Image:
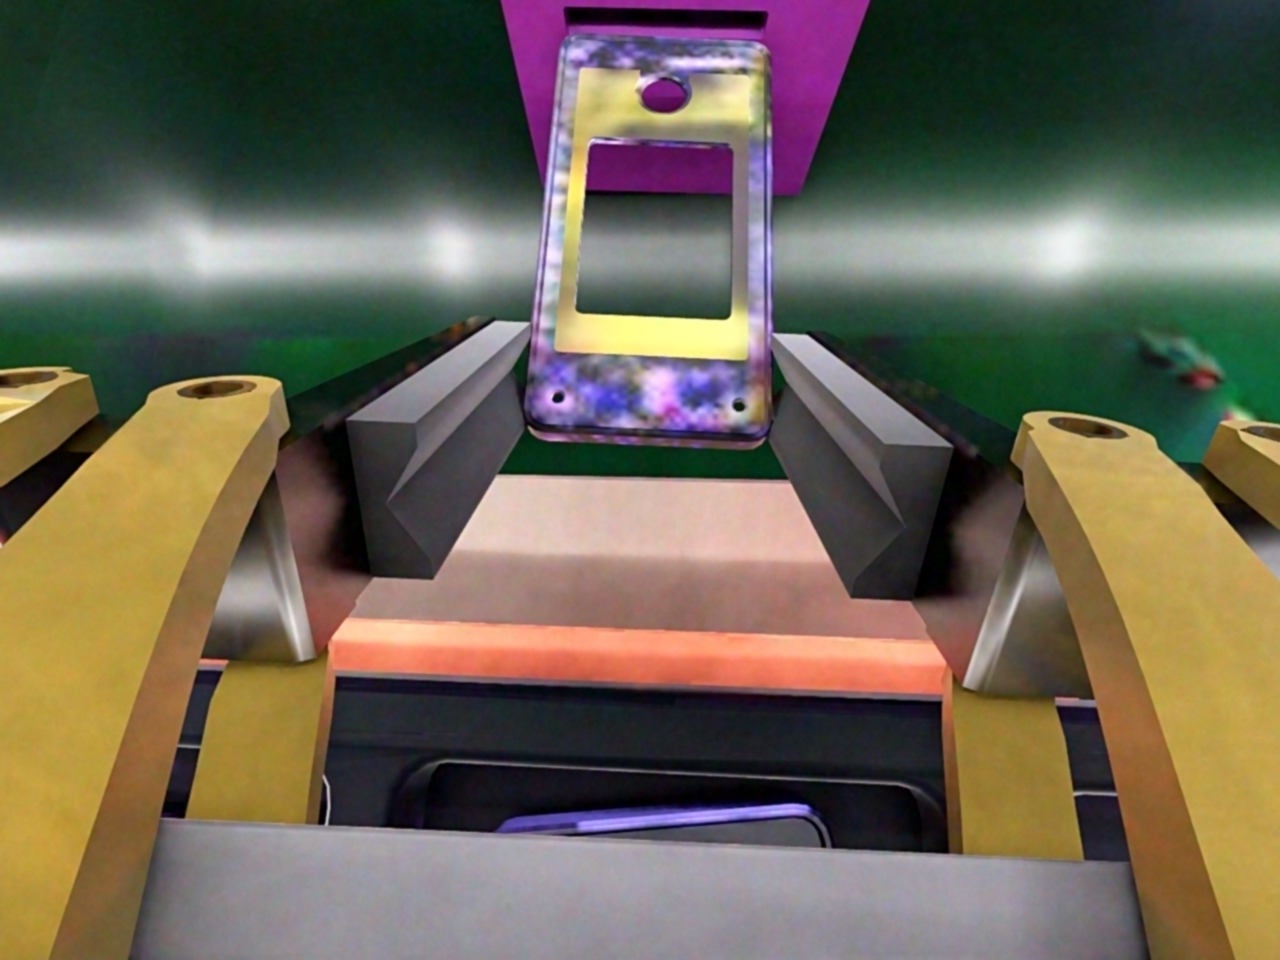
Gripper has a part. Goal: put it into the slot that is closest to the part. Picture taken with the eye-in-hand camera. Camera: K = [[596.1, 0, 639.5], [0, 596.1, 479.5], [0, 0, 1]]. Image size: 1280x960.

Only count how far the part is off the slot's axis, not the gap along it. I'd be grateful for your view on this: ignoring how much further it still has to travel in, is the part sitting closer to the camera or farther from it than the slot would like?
closer
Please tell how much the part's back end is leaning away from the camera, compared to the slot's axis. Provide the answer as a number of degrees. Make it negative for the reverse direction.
0
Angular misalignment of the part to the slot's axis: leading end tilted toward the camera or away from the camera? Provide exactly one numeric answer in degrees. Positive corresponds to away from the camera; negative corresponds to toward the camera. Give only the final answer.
0
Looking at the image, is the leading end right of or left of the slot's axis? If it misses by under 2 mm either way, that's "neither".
neither
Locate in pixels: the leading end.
(665, 47)
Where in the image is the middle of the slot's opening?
(665, 23)
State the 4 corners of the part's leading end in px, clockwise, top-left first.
(566, 30), (766, 39), (760, 63), (569, 54)
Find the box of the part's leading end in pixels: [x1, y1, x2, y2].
[566, 30, 766, 63]
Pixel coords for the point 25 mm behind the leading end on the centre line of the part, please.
(662, 129)
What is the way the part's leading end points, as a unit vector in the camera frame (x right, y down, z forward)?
[0.05, -0.97, 0.25]
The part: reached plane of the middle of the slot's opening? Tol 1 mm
no
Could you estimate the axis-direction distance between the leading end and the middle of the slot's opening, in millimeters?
14
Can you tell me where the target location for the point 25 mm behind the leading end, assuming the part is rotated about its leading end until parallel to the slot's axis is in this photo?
(663, 130)
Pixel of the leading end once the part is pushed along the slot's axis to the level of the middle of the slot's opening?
(666, 5)
